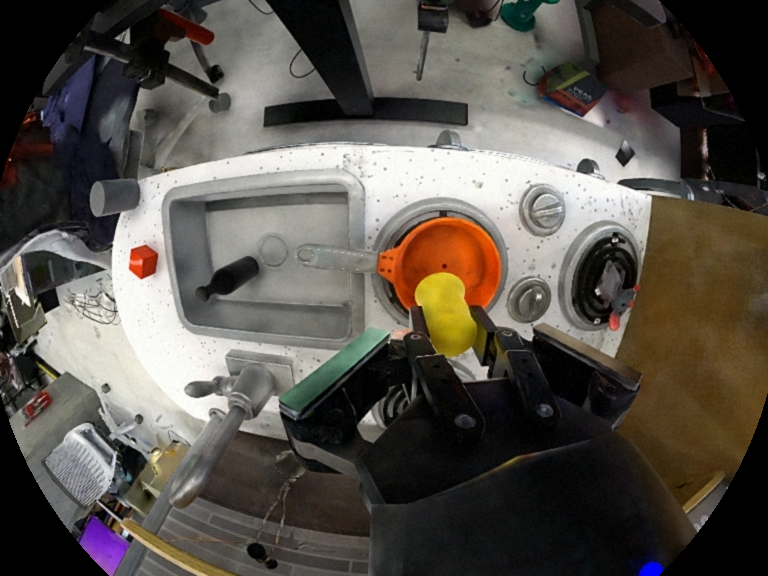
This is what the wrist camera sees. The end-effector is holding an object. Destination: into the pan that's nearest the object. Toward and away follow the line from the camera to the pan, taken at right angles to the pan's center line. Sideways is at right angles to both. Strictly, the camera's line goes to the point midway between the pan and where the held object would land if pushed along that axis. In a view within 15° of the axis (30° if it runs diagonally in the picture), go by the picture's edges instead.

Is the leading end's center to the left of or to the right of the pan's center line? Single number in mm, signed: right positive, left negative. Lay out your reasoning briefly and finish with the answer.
Leading end at [440, 293], pan at [448, 273]
Gap along the axis ≈ 33.8 mm
Pushed straight in, it lands at [433, 279]
Its miss has a component of 15.7 px left
Scale that way ≈ 1.26 px/mm
Offset = 15.7 / 1.26 = 12.5 mm
So: -12.5

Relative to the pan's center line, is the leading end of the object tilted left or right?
right

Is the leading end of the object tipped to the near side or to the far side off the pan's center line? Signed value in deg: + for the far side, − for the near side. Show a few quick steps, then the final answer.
Leading end at [440, 293]
30 mm back along its center line: [447, 324]
If it were straight, that would be at [447, 311]
The difference has a component of 11.5 px to the far side
At about 1.52 px/mm, that's 11.5 / 1.52 = 7.6 mm
Its back end leans asin(7.6 / 30) = 15° that way, so its leading end points to the near side
So: -15

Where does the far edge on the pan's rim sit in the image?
[470, 315]

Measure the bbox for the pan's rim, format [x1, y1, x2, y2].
[396, 221, 497, 321]

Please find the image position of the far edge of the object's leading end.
[450, 310]

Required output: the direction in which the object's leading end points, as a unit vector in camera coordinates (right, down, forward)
[0.02, -0.58, 0.81]

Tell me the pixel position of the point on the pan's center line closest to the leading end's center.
[457, 287]
